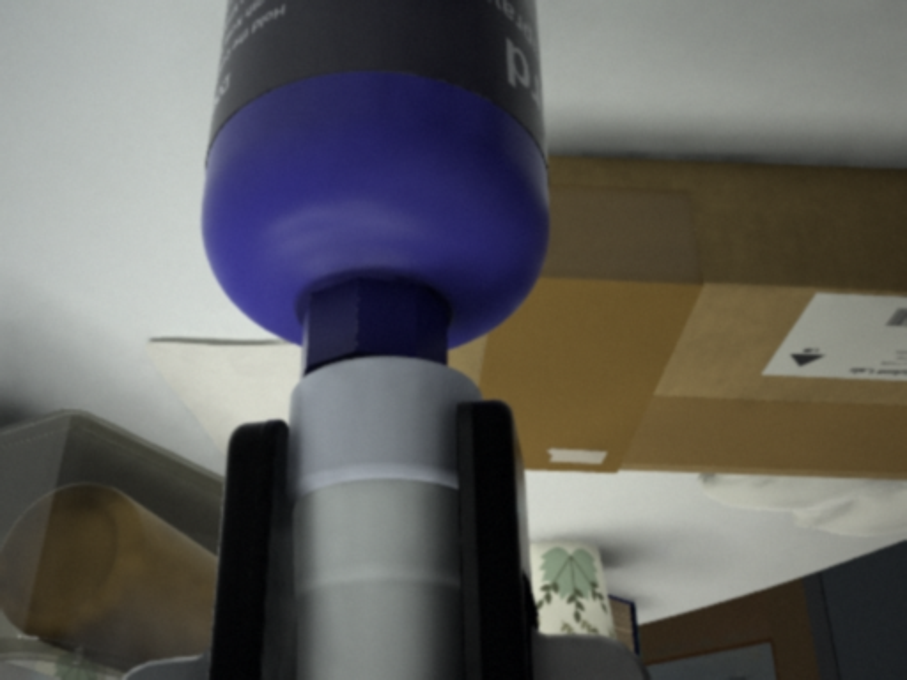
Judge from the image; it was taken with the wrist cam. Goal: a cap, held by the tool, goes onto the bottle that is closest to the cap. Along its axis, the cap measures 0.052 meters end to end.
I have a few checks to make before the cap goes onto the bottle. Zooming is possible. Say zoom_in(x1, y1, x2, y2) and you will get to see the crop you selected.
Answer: zoom_in(220, 210, 690, 680)
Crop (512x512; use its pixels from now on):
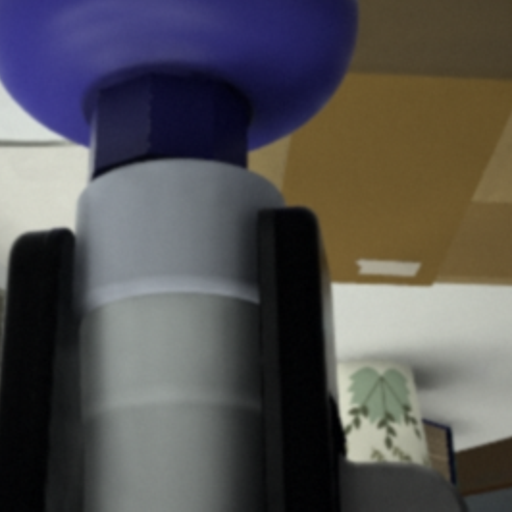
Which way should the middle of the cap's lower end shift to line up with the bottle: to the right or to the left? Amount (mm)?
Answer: left, 2 mm
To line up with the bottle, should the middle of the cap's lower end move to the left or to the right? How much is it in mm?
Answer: left, 2 mm
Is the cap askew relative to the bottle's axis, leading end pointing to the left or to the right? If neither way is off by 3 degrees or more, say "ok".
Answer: ok
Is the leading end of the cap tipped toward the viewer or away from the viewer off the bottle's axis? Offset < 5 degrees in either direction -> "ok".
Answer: ok
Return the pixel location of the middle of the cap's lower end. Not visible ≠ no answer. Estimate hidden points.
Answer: (181, 205)
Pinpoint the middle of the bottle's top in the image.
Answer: (166, 192)
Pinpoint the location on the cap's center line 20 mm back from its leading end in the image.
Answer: (180, 369)
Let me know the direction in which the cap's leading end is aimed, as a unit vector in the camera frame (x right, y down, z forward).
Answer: [-0.02, -0.88, 0.47]
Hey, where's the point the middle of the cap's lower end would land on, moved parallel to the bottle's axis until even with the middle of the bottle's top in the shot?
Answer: (182, 191)
